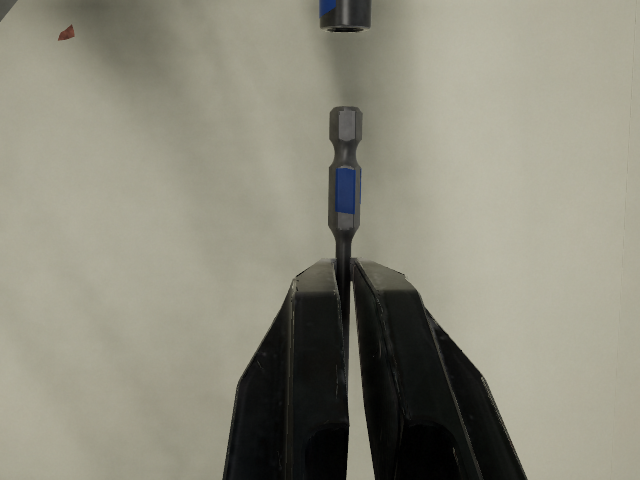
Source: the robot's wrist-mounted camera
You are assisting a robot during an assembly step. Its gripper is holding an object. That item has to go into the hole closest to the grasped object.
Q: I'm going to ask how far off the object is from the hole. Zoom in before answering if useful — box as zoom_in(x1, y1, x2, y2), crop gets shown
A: zoom_in(270, 10, 580, 320)
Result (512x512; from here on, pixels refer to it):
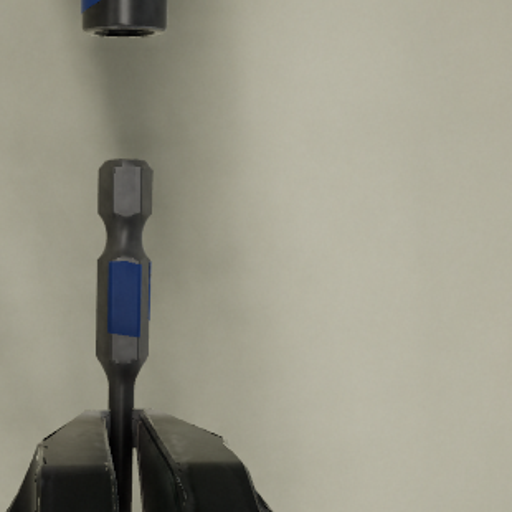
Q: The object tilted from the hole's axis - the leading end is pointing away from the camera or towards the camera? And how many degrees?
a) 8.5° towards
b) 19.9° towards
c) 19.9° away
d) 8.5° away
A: d
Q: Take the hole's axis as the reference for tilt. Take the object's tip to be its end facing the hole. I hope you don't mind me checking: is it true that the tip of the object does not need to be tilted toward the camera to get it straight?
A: No
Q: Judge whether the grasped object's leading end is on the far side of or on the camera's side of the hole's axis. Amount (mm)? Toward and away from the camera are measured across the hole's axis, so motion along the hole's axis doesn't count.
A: 2.8 mm to the far side
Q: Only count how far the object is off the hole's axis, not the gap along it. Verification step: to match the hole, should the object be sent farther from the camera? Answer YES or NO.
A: NO
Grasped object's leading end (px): (125, 160)
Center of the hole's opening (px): (124, 33)
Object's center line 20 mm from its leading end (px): (122, 315)
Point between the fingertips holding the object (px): (119, 424)
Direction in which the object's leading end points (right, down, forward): [0.01, -0.99, -0.16]
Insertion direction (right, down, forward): [0.00, -0.95, -0.30]
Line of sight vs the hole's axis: 83.9°
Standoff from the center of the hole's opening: 14.9 mm
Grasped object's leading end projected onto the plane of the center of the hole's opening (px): (127, 35)
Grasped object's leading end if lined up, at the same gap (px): (122, 161)
